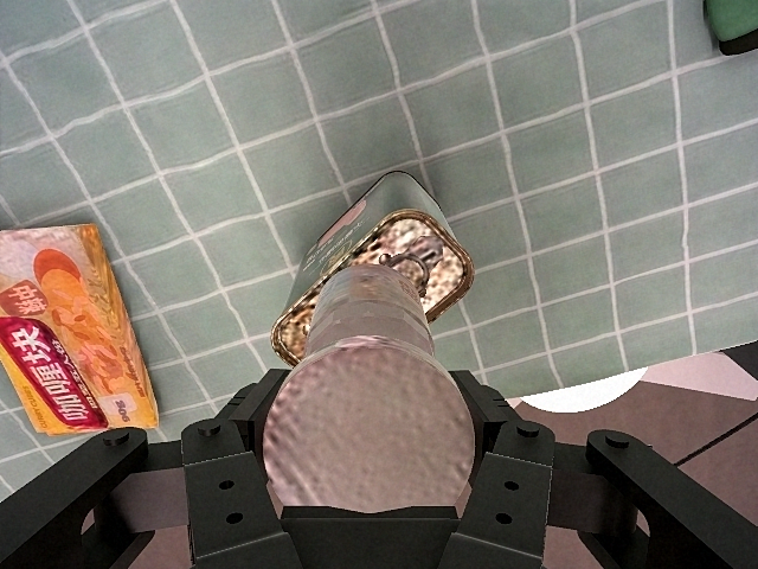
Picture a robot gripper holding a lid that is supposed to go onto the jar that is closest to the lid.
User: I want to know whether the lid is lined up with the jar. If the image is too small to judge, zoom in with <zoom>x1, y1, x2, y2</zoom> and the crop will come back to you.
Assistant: <zoom>200, 110, 570, 480</zoom>
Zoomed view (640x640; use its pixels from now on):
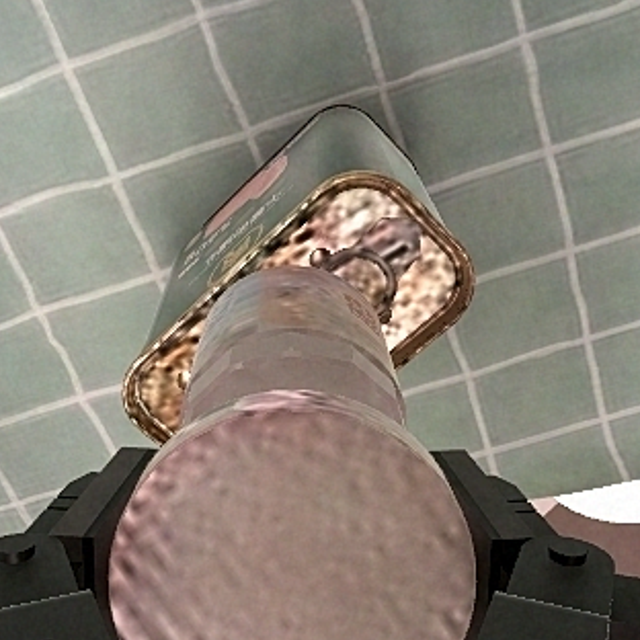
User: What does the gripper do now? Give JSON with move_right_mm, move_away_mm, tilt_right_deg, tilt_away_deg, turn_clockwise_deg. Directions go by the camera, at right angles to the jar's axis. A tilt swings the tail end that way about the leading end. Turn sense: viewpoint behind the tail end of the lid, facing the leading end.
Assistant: {"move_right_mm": 0.2, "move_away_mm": 9.6, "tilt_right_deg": 0, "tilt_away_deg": 16, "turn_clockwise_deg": 0}
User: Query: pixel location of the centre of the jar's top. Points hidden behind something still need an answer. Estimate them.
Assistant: (293, 452)
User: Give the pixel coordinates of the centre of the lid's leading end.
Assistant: (293, 553)
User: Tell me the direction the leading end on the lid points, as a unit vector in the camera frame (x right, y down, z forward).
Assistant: [-0.02, -0.16, 0.99]
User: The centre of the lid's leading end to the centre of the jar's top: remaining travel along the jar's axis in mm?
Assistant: 40.8 mm
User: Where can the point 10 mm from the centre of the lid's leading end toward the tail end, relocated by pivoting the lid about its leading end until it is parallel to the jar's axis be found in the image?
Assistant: (293, 601)
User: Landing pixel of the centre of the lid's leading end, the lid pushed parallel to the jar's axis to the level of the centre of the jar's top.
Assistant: (292, 413)
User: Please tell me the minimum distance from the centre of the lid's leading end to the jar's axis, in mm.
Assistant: 9.6
